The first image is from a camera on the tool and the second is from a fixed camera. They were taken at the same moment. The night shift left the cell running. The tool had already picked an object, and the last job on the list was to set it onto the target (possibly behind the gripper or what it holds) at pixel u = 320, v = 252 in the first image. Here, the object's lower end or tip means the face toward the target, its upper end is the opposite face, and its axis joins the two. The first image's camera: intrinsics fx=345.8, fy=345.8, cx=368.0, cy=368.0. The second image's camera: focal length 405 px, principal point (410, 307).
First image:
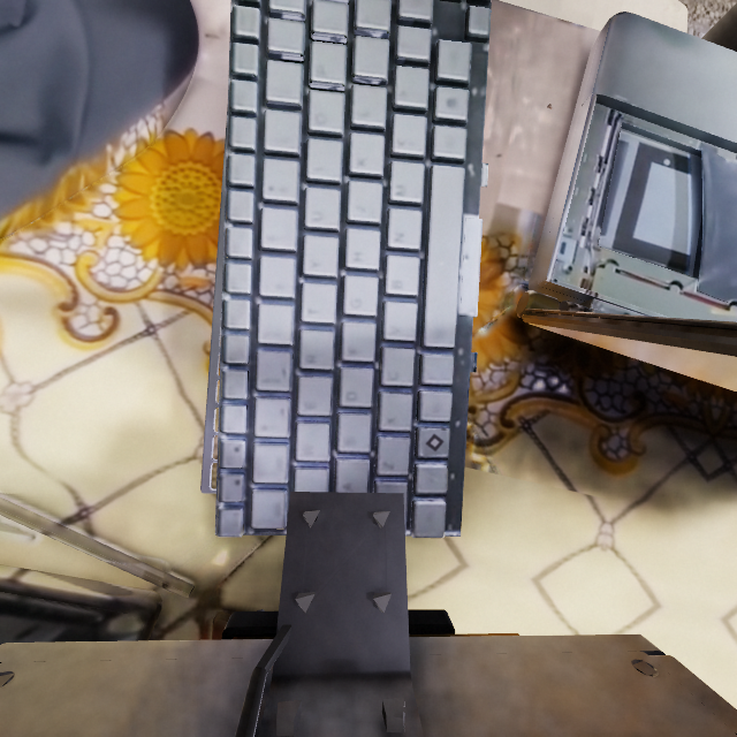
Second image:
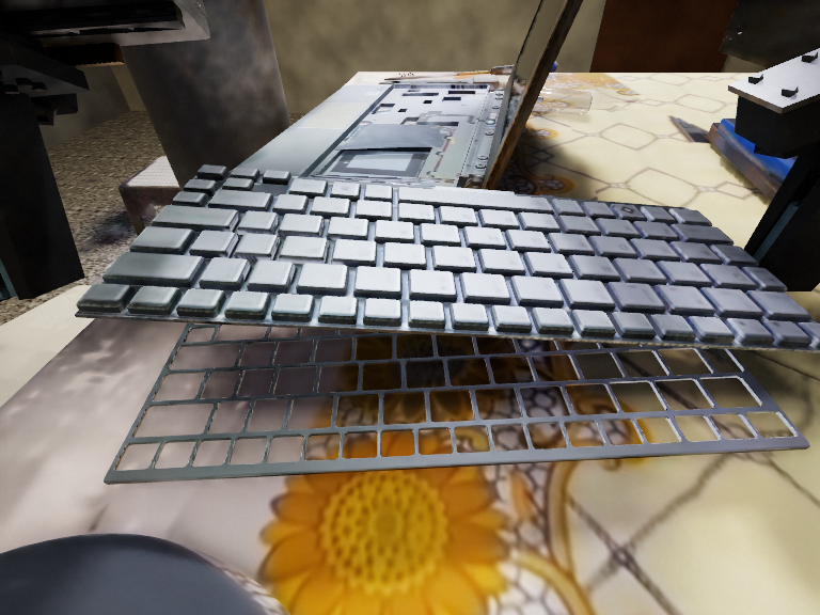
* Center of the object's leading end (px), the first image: (357, 238)
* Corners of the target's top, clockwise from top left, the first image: (231, 27), (424, 47), (417, 496), (198, 494)
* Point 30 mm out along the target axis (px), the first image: (316, 225)
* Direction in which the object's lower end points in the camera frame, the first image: [-0.08, -0.04, 1.00]
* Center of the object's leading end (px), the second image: (470, 246)
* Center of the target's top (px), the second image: (444, 350)
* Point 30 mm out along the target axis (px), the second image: (445, 302)
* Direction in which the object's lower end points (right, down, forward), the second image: [-0.10, 0.75, 0.66]
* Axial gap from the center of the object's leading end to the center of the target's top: 45 mm
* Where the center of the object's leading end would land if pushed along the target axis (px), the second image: (464, 321)
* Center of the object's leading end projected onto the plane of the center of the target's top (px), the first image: (354, 275)
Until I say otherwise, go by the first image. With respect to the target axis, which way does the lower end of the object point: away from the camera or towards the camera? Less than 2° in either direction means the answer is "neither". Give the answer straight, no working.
Away
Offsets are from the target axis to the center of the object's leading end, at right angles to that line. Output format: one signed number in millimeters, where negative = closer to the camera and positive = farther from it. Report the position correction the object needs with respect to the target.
13
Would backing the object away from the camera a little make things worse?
No
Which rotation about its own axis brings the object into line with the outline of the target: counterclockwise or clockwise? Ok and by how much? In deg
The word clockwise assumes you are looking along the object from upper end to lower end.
0.4° counterclockwise
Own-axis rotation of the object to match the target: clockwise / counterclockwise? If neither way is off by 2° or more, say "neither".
neither
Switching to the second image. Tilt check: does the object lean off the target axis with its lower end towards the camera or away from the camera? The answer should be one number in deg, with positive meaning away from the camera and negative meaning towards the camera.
-1.5
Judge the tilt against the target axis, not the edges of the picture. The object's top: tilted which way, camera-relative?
Away from the camera.
